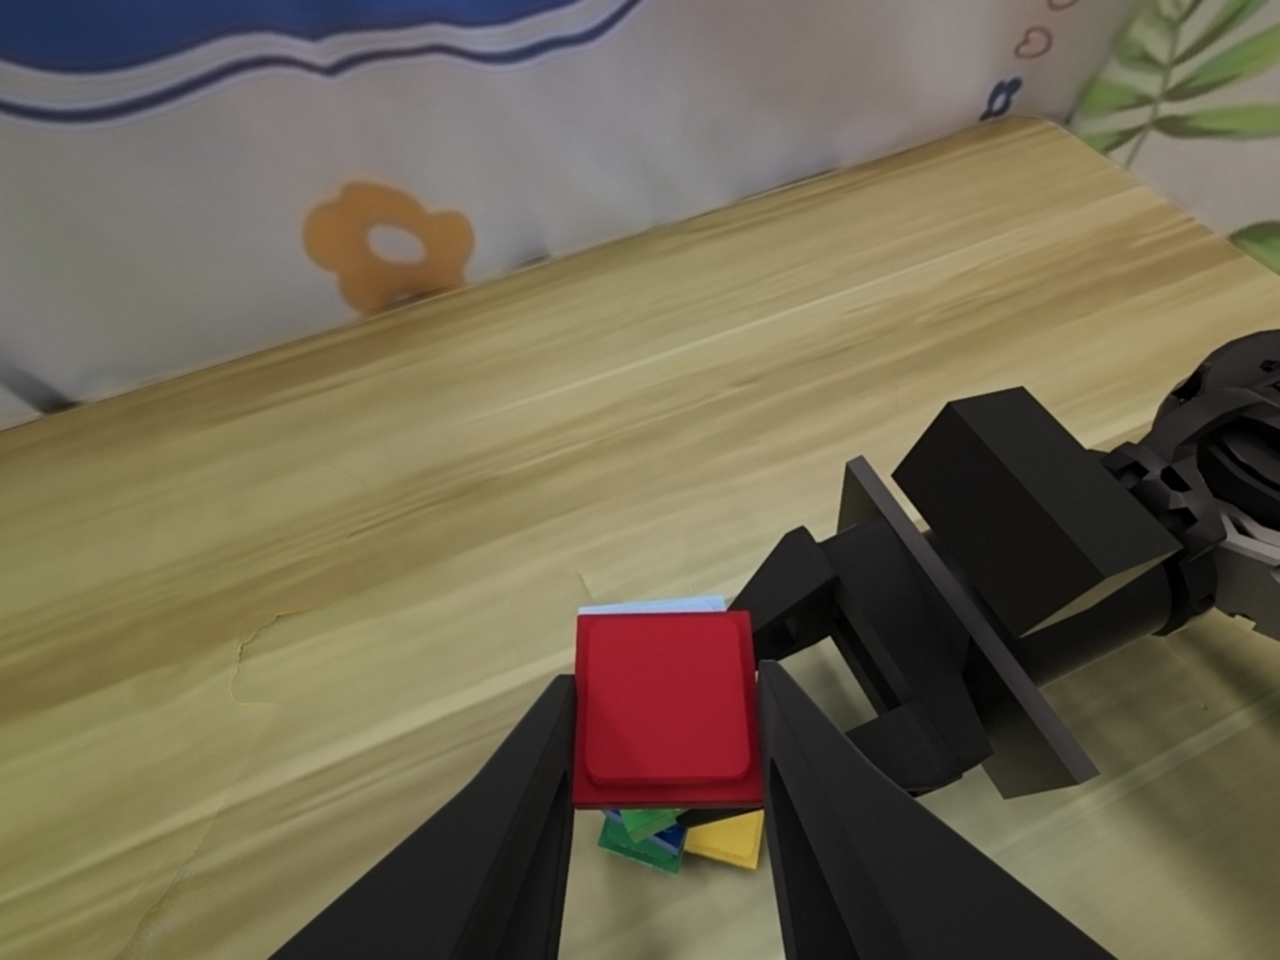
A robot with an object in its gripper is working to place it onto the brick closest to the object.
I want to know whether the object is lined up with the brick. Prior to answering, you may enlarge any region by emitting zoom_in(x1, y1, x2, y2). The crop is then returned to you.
zoom_in(450, 460, 870, 880)
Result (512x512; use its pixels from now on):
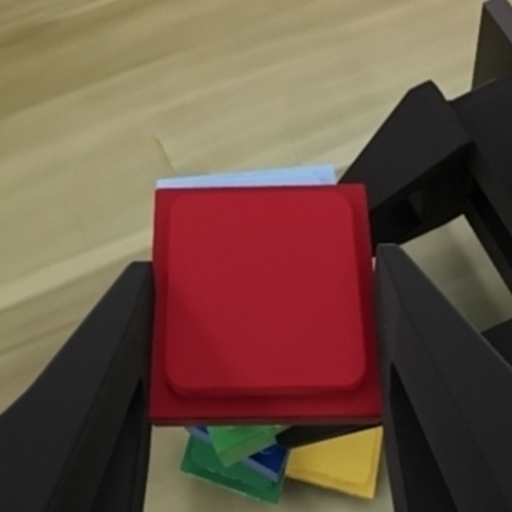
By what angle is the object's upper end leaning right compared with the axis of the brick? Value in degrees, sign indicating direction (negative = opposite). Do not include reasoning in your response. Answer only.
1
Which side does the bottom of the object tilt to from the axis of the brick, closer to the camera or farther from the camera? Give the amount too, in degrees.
0°
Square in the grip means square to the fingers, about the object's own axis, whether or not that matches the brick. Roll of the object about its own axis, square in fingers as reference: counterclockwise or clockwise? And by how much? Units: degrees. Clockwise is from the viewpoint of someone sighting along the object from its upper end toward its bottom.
1° counterclockwise
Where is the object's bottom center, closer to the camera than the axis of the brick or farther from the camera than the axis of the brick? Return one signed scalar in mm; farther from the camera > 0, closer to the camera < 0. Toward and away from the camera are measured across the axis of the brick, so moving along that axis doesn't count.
-10.1
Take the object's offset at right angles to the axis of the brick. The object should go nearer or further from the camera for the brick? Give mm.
Further, 10.1 mm.
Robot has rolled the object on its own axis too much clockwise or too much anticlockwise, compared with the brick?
clockwise
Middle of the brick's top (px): (252, 251)
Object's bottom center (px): (262, 308)
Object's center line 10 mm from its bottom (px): (262, 291)
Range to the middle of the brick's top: 13.4 cm
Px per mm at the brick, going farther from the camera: 6.1
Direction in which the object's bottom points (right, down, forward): [0.03, 0.54, 0.84]
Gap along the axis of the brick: 4.2 mm
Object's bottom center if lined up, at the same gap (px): (251, 243)
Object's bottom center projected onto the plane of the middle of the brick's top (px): (263, 315)
